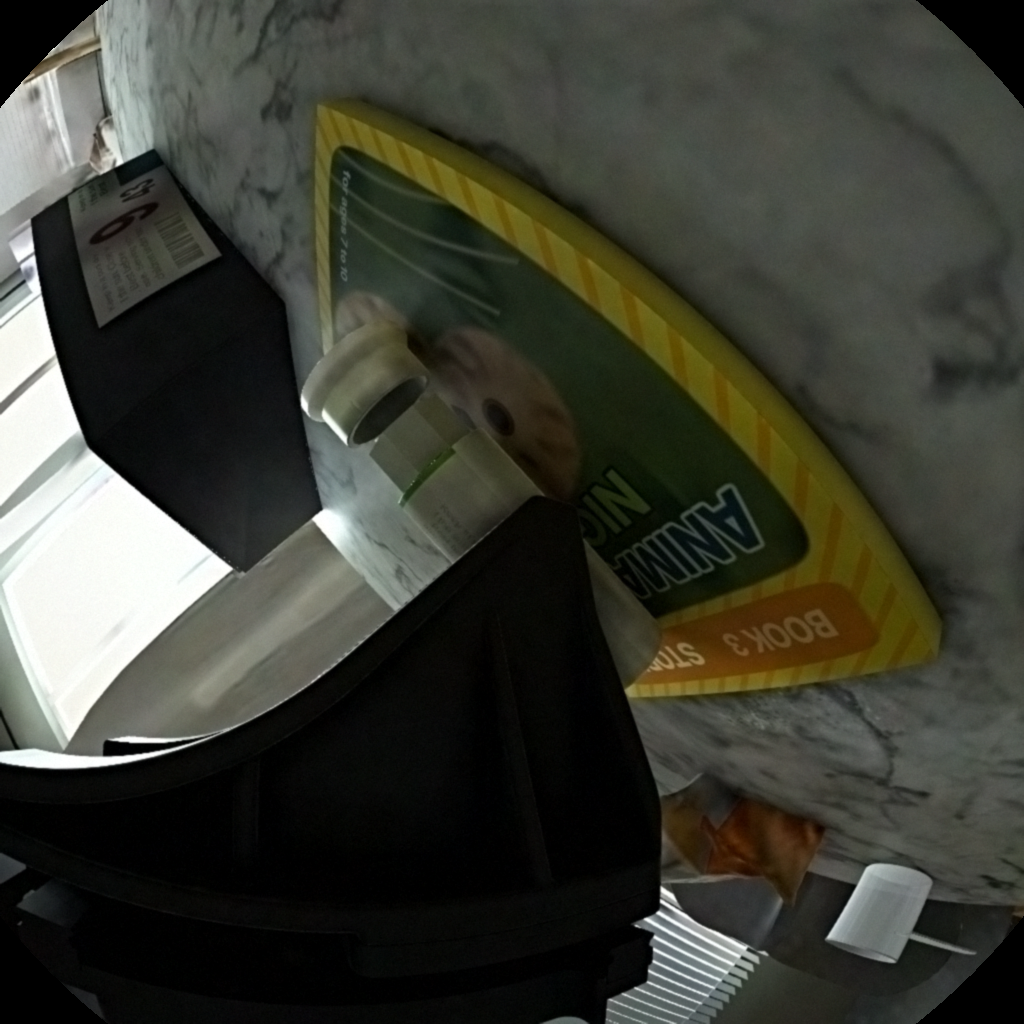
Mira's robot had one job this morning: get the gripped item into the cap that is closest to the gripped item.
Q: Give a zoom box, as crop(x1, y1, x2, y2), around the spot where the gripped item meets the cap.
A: crop(280, 310, 540, 570)
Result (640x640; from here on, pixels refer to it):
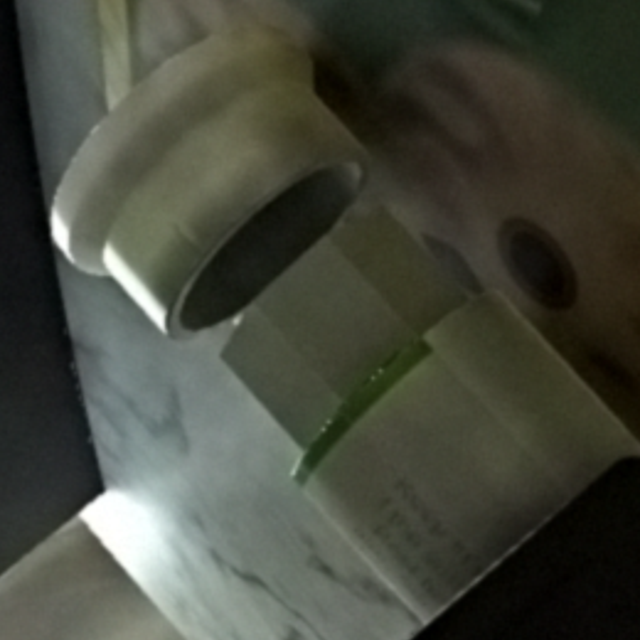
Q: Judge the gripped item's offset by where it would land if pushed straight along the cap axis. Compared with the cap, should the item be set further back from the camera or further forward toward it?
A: Further back
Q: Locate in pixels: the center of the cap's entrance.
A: (271, 248)
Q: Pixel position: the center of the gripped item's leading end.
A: (307, 287)
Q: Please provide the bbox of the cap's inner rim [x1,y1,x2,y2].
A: [179, 161, 360, 330]
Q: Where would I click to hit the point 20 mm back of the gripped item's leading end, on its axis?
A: (435, 428)
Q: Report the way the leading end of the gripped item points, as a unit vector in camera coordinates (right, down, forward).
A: [-0.67, -0.74, -0.05]
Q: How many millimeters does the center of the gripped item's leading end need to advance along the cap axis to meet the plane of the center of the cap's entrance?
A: 6.4 mm
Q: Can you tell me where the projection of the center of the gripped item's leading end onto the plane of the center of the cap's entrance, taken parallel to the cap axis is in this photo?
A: (268, 244)
